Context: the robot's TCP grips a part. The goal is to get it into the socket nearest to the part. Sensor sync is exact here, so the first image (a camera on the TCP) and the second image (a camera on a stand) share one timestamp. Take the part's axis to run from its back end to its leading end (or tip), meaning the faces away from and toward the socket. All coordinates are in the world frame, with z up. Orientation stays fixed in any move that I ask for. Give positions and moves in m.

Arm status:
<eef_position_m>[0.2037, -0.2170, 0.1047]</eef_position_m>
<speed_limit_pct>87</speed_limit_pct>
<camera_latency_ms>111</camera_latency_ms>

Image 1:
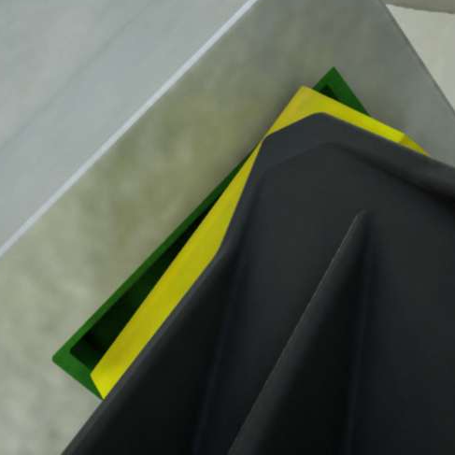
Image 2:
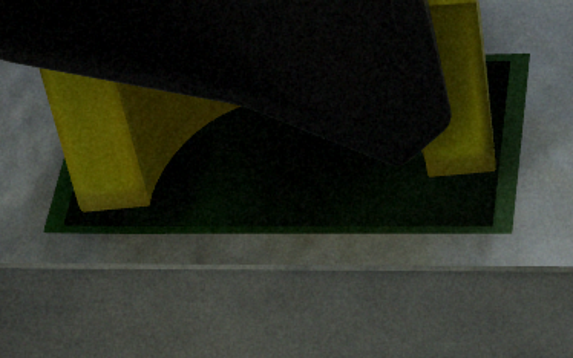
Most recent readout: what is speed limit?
87%

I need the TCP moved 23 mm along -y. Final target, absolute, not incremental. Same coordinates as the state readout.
[0.2037, -0.2400, 0.1047]
